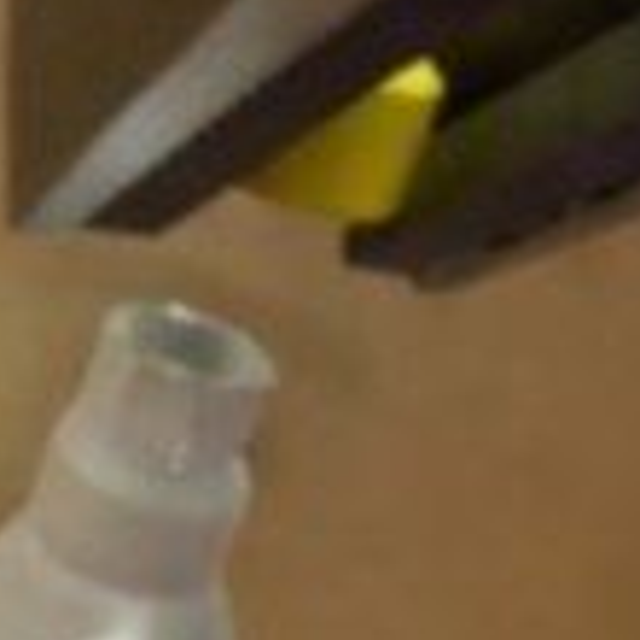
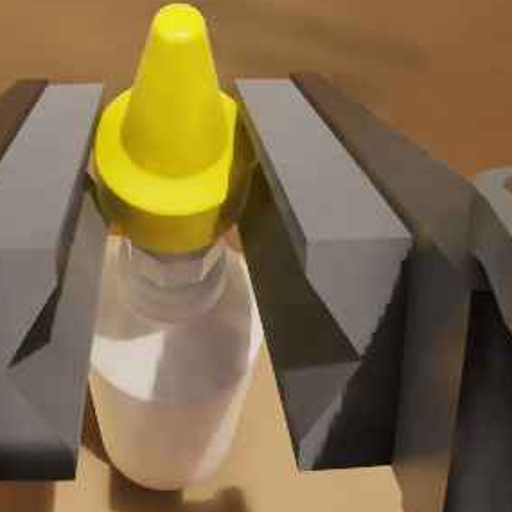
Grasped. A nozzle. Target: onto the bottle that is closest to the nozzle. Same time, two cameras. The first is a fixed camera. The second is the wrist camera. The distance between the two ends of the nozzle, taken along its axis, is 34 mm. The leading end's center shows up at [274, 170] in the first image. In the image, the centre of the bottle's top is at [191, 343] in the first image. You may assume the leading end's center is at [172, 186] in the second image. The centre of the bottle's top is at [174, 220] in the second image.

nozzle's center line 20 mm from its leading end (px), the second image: [175, 99]
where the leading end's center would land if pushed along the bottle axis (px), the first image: [204, 367]
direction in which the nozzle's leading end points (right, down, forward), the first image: [-0.35, 0.82, 0.46]
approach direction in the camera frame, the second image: [-0.06, 0.47, 0.88]
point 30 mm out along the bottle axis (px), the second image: [178, 105]
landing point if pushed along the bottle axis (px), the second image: [171, 245]
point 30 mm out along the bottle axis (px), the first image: [311, 7]
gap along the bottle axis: 17.5 mm
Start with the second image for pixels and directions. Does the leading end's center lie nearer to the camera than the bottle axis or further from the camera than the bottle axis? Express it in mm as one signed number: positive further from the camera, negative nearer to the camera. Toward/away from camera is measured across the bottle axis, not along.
-4.4
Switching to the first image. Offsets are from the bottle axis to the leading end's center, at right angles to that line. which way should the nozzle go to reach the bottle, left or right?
left
